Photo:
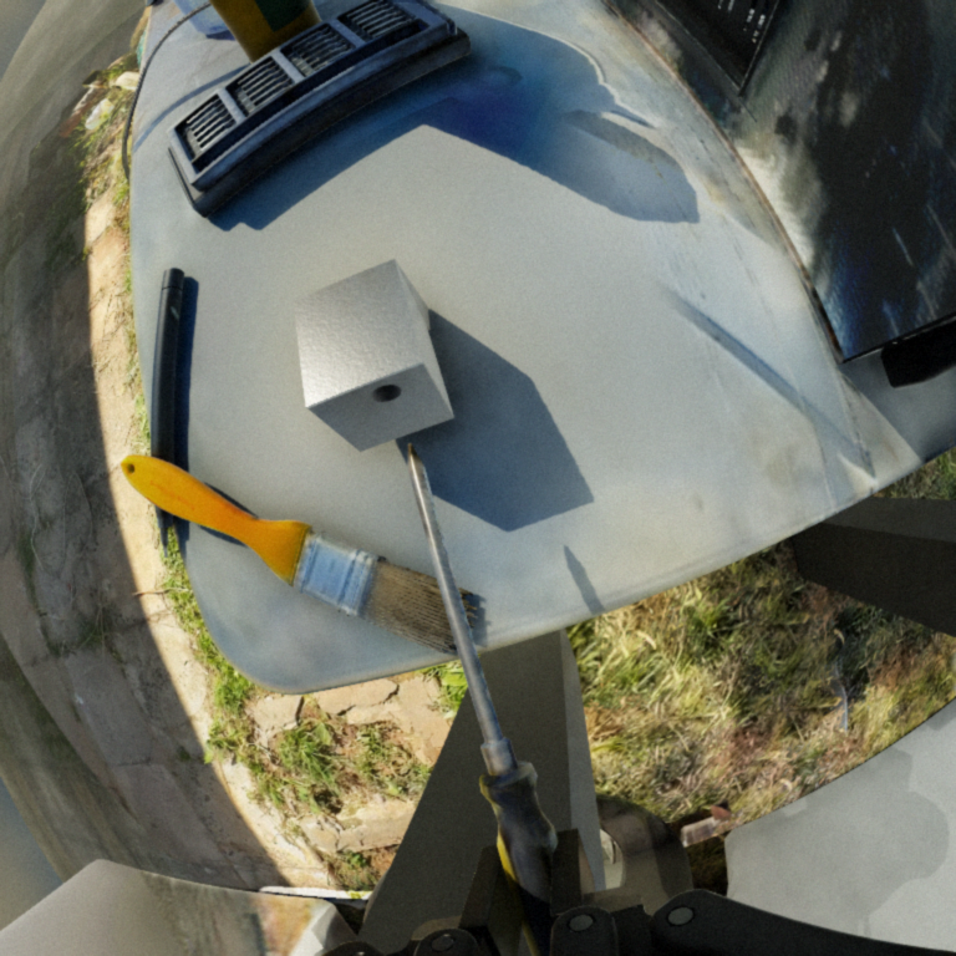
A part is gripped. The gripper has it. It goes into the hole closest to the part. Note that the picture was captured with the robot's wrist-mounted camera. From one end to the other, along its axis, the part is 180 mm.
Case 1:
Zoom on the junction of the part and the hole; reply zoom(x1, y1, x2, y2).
zoom(250, 360, 470, 580)
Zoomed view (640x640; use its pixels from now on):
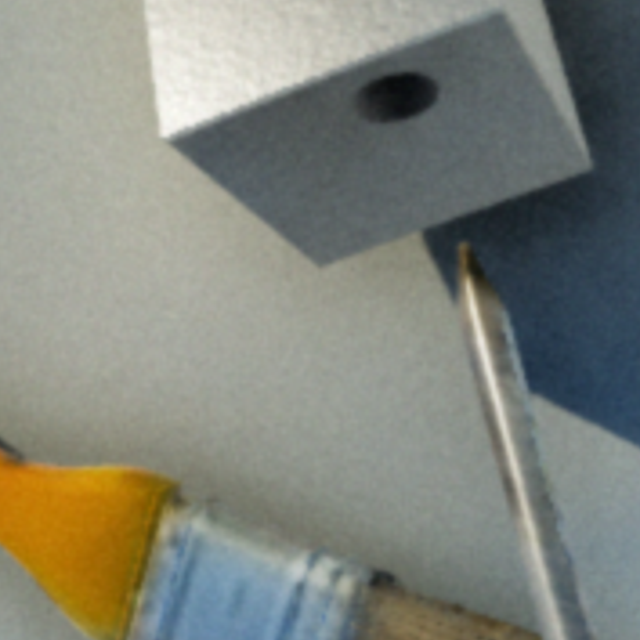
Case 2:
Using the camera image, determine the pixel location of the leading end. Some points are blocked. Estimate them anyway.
[464, 244]
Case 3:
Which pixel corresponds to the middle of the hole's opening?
[395, 98]
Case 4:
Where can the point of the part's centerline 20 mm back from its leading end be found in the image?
[512, 436]
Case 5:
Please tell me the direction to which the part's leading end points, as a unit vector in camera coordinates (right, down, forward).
[-0.27, -0.92, 0.30]
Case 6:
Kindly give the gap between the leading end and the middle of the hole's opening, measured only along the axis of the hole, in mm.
16
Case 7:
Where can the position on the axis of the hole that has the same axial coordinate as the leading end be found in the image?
[430, 240]
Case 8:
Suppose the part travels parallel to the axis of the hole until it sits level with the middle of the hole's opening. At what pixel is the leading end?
[428, 104]
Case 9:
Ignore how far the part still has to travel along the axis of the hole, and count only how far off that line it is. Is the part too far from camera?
Yes
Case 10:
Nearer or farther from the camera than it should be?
farther
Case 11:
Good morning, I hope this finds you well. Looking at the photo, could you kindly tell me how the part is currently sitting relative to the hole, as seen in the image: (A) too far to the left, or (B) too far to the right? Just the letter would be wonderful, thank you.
B
